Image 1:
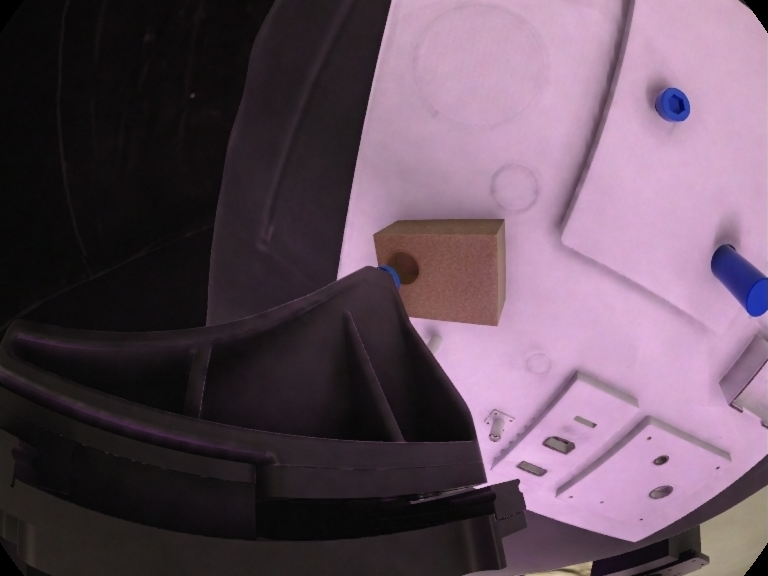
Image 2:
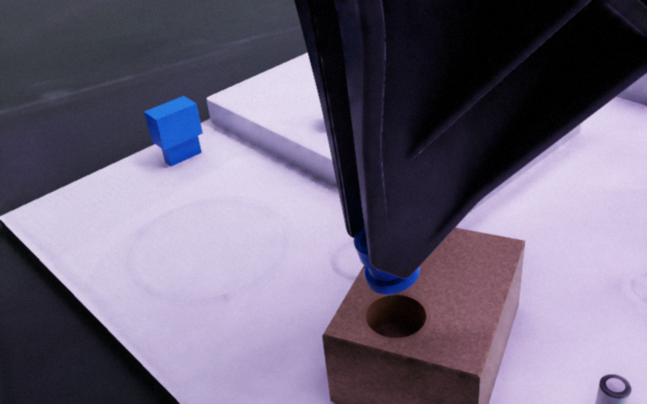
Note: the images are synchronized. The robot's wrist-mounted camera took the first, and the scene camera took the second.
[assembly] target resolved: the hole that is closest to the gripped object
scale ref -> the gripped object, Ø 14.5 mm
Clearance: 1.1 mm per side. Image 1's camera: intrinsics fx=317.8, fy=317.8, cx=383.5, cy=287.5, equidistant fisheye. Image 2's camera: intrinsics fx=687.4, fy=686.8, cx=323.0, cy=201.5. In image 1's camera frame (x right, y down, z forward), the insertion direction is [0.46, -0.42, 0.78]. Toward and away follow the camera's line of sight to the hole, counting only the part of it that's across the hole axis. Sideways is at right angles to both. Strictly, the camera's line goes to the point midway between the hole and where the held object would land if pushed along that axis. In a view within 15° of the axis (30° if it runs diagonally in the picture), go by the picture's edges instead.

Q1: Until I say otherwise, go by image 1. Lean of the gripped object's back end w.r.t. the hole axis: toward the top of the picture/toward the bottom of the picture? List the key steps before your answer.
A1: Leading end at (386,281)
10 mm back along its center line: (372,287)
If it were straight, that would be at (375,291)
The difference has a component of 5.7 px toward the top of the picture
At about 2.46 px/mm, that's 5.7 / 2.46 = 2.3 mm
Its back end leans asin(2.3 / 10) = 13° that way, so its leading end points toward the bottom of the picture
So: Up
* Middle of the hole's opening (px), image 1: (402,268)
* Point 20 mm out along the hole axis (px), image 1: (382,286)
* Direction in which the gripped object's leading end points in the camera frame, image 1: [0.60, -0.24, 0.76]
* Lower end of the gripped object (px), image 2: (393,274)
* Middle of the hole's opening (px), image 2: (395,315)
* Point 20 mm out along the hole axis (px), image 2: (393,260)
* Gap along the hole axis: 15.5 mm
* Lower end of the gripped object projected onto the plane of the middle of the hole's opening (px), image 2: (395,316)
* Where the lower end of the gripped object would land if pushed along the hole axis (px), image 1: (401,268)
